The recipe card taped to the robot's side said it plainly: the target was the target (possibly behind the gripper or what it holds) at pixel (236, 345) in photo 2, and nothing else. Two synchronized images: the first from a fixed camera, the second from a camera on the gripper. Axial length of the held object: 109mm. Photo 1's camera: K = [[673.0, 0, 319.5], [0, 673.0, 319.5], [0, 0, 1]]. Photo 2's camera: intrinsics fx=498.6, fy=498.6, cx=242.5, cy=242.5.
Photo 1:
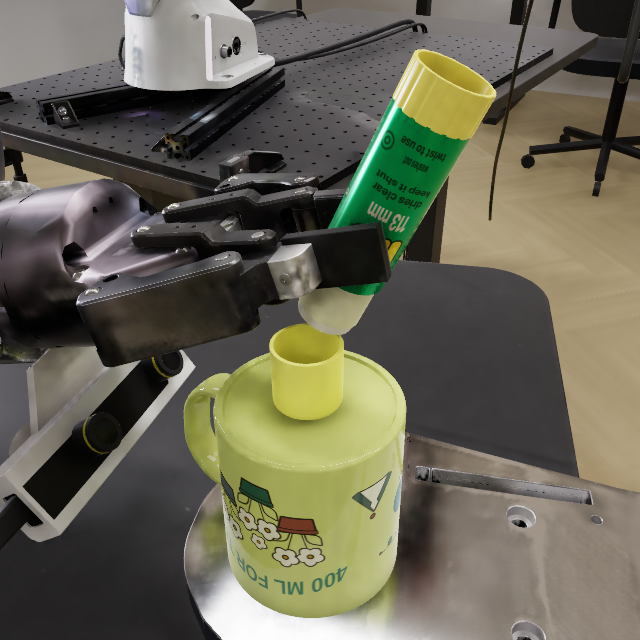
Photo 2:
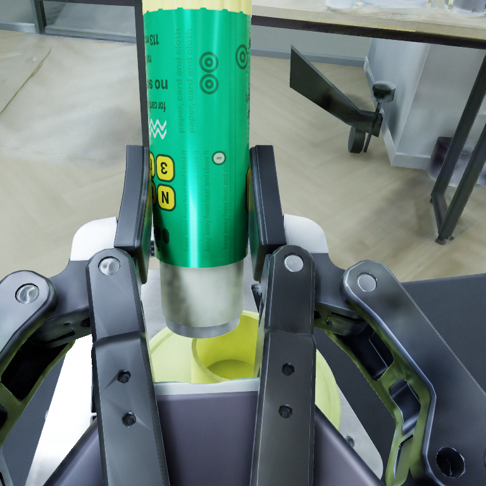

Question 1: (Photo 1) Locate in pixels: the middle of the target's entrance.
[306, 343]
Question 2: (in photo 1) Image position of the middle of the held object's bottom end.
[324, 314]
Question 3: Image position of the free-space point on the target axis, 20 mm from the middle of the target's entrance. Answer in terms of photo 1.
[305, 302]
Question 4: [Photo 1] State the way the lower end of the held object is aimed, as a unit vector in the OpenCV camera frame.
[-0.38, 0.71, 0.59]
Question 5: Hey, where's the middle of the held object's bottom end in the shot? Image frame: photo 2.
[203, 321]
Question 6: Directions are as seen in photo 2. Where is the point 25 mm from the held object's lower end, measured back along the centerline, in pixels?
[201, 251]
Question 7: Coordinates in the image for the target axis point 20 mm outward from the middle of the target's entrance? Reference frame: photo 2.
[240, 306]
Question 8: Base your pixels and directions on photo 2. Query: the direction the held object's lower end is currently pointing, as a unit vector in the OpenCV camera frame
[-0.01, 0.95, 0.30]
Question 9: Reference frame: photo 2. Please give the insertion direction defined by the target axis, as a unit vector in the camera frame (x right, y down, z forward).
[-0.07, 0.75, 0.66]
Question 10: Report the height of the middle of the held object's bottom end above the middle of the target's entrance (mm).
7.9 mm
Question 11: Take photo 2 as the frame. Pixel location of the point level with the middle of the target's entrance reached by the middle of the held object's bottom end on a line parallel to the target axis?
[202, 336]
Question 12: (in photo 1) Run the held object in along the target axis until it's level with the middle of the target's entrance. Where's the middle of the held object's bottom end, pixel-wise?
[324, 330]
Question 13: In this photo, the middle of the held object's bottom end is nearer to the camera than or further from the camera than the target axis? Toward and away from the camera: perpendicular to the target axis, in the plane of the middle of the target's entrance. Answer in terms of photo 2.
Further
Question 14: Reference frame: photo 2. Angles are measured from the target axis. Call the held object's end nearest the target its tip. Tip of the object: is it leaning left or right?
Right.
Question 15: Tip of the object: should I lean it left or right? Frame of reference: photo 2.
Left.
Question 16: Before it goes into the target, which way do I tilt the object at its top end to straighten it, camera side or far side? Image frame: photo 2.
Camera side
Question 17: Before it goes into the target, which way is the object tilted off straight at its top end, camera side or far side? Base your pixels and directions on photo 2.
Far side
